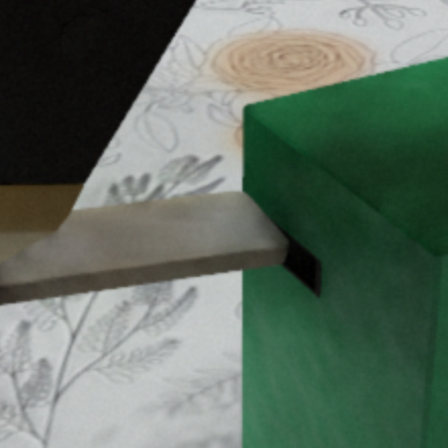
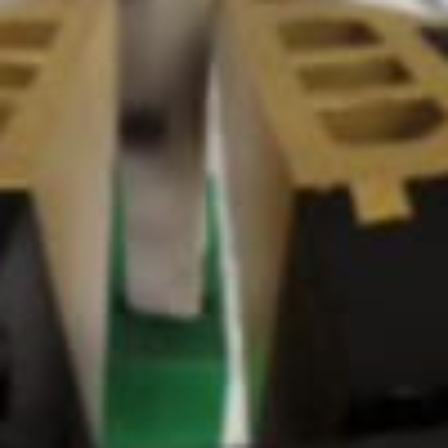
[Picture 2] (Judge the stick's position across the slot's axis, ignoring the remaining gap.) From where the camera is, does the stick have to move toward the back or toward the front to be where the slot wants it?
back
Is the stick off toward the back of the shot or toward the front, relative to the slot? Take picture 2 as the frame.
Toward the front
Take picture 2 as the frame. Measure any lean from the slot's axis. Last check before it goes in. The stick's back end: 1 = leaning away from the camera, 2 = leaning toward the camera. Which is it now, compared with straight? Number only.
2
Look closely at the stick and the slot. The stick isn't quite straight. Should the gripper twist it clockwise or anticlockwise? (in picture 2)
anticlockwise
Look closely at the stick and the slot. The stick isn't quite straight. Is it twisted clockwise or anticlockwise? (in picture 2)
clockwise
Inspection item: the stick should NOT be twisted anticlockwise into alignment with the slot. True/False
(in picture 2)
False
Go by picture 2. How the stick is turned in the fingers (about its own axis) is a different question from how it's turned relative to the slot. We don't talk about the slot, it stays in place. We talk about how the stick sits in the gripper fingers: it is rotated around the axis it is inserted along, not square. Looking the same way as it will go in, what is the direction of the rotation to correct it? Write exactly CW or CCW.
CCW
